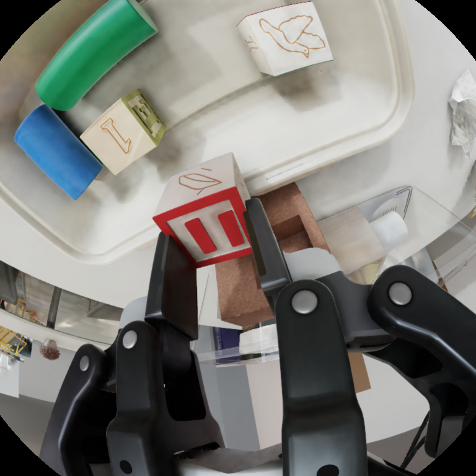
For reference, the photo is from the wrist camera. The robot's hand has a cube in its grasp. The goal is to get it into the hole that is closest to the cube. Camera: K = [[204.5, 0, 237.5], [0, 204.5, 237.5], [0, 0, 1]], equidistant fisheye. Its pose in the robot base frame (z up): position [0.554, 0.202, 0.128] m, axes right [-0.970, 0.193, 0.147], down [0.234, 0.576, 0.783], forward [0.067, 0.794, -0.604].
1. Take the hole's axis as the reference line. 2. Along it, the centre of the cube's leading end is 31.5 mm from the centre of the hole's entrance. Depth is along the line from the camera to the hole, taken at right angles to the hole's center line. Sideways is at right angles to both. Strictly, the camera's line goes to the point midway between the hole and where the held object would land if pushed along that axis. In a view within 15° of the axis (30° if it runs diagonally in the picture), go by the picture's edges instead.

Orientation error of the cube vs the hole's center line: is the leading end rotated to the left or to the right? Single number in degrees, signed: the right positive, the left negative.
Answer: -13
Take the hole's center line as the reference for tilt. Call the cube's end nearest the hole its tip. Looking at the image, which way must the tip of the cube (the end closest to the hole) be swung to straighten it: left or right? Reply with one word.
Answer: right
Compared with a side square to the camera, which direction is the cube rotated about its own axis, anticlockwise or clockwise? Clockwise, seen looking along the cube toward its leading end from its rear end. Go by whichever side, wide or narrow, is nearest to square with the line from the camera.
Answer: clockwise
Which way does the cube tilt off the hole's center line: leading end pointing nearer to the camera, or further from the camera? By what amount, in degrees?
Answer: nearer, 6°
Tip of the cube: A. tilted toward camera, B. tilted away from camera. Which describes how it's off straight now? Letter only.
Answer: A
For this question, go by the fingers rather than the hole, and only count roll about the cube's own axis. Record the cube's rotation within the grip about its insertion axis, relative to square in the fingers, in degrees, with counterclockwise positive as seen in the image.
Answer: -5°
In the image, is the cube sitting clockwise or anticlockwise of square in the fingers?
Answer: clockwise
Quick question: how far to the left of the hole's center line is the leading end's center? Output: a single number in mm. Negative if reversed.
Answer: 15.4
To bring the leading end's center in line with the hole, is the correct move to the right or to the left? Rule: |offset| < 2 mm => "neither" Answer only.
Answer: right
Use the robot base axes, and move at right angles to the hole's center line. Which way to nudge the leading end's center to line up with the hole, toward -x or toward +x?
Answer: -x
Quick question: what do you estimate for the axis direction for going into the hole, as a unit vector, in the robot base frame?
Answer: [-0.29, 0.96, 0.00]
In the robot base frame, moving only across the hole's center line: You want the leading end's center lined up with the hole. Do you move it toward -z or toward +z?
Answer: -z
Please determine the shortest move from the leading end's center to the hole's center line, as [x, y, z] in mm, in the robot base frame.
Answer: [-15.4, -4.7, -1.3]
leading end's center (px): x=225, y=235
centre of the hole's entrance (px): x=280, y=250
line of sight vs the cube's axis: 50°
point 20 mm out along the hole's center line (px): x=267, y=231
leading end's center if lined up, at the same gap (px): x=257, y=218
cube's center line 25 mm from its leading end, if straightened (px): x=190, y=201
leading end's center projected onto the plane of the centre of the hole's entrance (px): x=254, y=262
